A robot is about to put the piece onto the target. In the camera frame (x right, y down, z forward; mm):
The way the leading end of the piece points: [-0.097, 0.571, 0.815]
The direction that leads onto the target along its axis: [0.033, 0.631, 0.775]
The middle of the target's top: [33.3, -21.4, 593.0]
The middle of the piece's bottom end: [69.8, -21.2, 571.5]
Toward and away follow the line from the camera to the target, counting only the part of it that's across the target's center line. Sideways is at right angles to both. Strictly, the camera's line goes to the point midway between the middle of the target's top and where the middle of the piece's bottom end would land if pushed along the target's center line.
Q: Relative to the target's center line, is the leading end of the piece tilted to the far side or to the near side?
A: far side
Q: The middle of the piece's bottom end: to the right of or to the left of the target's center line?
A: right
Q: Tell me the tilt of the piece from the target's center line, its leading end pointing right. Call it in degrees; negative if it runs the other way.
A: -7.8
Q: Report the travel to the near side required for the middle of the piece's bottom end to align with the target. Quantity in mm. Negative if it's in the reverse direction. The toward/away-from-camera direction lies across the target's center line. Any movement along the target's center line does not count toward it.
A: -10.1
